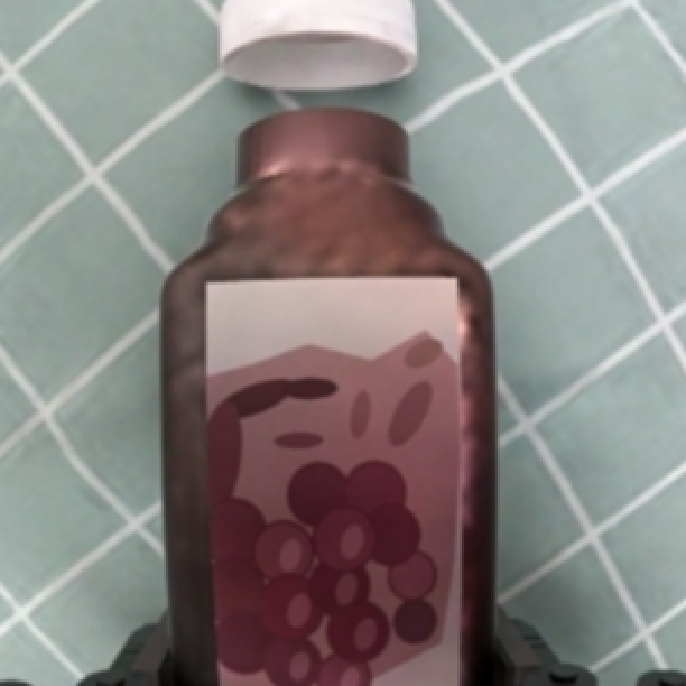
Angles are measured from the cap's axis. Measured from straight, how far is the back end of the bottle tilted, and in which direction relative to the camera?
14°, toward the camera
